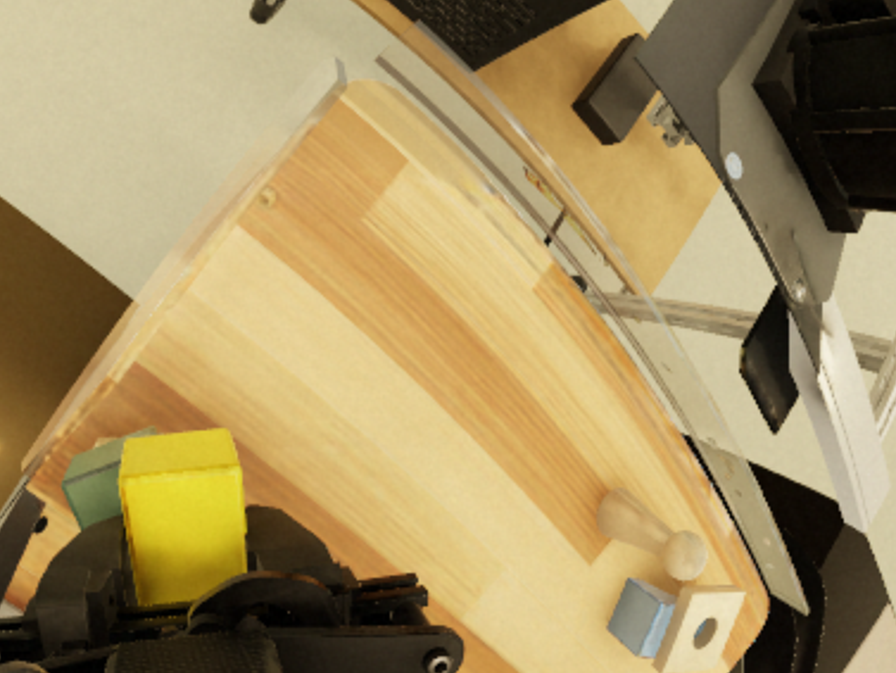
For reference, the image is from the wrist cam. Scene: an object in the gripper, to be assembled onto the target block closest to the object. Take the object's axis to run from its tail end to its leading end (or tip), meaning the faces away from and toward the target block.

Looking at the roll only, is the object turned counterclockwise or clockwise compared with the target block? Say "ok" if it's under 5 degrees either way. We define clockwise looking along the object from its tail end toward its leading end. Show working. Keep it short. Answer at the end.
Across its leading end, its midline runs from (139, 539) to (238, 528)
Matched to the target block, that would run from (142, 549) to (236, 518)
So it's rolled about 13° clockwise
Answer: clockwise
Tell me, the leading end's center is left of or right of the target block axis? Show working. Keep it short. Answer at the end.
Leading end at (189, 534), target block at (125, 512)
Gap along the axis ≈ 3.0 mm
Pushed straight on, it lands at (188, 530)
Its miss has a component of 62.9 px right
Scale that way ≈ 3.53 px/mm
Offset = 62.9 / 3.53 = 17.8 mm
Answer: right
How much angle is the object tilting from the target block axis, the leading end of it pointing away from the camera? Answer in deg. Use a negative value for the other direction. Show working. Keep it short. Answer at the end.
Leading end at (189, 534)
20 mm back along its center line: (191, 569)
If it were straight, that would be at (192, 564)
The difference has a component of 5.2 px away from the camera
At about 3.57 px/mm, that's 5.2 / 3.57 = 1.5 mm
Its tail end leans asin(1.5 / 20) = 4° that way, so its leading end points towards the camera
Answer: -4
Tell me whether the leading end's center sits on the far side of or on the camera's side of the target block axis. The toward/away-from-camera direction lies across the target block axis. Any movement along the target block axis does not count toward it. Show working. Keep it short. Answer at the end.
Leading end at (189, 534), target block at (125, 512)
Gap along the axis ≈ 3.0 mm
Pushed straight on, it lands at (188, 530)
Its miss has a component of 18.0 px away from the camera
Scale that way ≈ 3.29 px/mm
Offset = 18.0 / 3.29 = 5.5 mm
Answer: far side
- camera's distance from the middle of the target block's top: 18.2 cm
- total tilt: 4 degrees
